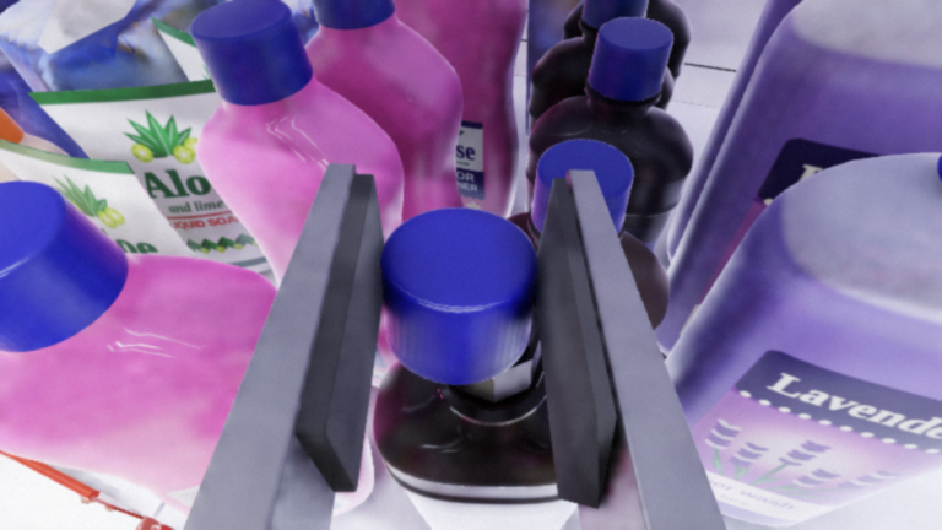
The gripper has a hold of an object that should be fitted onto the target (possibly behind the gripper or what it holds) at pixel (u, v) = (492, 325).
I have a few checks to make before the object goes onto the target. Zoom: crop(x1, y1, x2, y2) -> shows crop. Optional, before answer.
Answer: crop(280, 190, 620, 530)
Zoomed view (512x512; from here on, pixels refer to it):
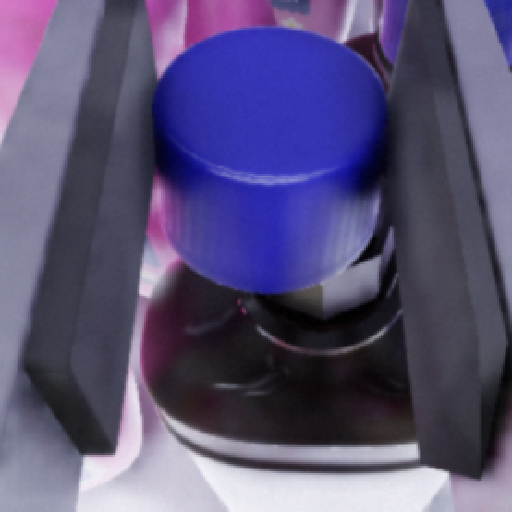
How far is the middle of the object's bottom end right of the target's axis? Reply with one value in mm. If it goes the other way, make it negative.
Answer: -7.2
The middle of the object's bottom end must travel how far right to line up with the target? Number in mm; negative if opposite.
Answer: 7.2
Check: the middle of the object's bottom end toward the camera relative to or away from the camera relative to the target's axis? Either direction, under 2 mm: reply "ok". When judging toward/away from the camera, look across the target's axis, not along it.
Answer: Toward
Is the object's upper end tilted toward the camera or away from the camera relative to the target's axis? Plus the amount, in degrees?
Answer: Away, 7.9°
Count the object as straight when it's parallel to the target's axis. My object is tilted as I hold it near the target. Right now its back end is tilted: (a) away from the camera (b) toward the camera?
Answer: a
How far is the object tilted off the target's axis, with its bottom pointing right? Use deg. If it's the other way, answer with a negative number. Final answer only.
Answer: -5.0
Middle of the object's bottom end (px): (268, 200)
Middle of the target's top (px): (320, 204)
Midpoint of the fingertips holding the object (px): (272, 51)
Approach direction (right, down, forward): [0.04, 0.62, 0.78]
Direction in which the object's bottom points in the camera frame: [-0.04, 0.73, 0.68]
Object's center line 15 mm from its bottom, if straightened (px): (260, 131)
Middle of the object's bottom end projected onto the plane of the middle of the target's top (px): (273, 238)
